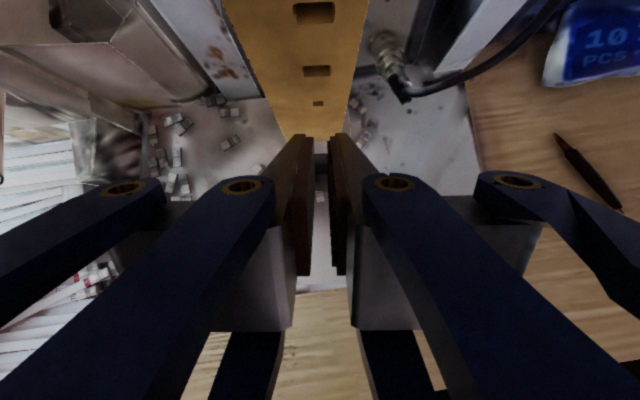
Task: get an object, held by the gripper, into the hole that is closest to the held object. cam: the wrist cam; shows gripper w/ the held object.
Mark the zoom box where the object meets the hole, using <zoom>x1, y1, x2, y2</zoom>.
<zoom>220, 30, 410, 220</zoom>
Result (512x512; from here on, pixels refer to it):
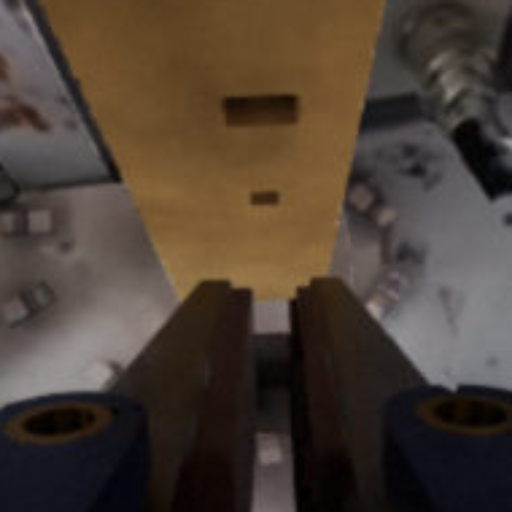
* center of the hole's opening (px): (260, 111)
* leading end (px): (270, 333)
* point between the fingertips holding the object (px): (272, 359)
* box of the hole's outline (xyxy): [217, 93, 302, 127]
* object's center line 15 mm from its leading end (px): (274, 432)
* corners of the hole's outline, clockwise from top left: (217, 97), (302, 93), (300, 124), (221, 127)
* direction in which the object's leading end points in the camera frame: [-0.04, -1.00, 0.00]
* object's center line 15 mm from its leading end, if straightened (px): (274, 432)
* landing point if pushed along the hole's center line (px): (261, 123)

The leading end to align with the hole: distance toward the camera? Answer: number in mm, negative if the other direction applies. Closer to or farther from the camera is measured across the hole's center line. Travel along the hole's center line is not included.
3

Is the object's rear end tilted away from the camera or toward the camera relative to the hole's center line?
away

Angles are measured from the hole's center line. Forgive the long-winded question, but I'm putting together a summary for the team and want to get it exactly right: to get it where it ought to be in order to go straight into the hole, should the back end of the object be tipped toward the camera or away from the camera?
Toward

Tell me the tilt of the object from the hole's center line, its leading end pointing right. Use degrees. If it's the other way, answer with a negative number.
0
